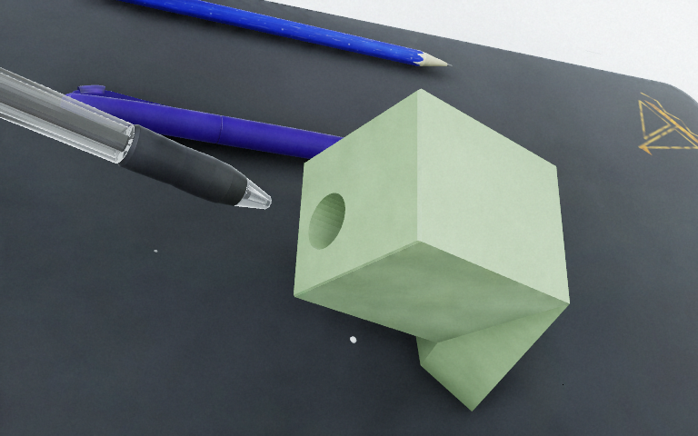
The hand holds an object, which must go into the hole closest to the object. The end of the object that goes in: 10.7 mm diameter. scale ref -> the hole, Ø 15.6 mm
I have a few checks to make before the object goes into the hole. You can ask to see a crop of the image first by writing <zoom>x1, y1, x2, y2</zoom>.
<zoom>80, 30, 390, 340</zoom>
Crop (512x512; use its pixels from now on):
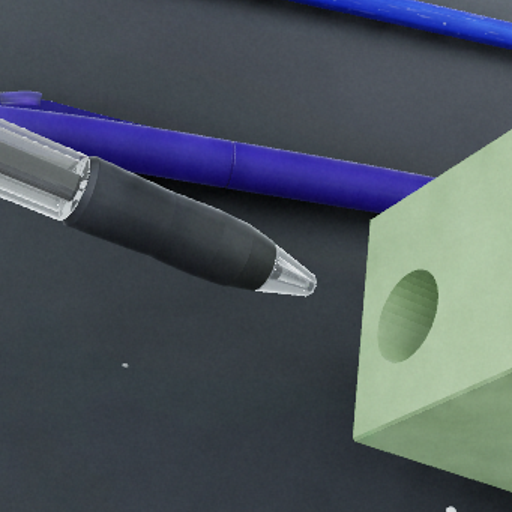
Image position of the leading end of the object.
(310, 286)
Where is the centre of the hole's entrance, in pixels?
(407, 315)
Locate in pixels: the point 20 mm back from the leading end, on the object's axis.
(199, 239)
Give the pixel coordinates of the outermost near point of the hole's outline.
(432, 325)
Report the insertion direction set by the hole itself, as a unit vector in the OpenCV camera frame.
[0.77, 0.32, 0.55]
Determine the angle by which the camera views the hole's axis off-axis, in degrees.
58
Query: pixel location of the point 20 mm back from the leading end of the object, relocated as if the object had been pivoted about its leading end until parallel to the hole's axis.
(198, 241)
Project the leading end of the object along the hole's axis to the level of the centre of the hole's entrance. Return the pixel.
(379, 313)
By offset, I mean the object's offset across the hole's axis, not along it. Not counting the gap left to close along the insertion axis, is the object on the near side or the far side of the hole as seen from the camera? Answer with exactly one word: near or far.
far
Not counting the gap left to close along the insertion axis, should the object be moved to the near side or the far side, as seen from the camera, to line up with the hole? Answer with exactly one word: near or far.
near
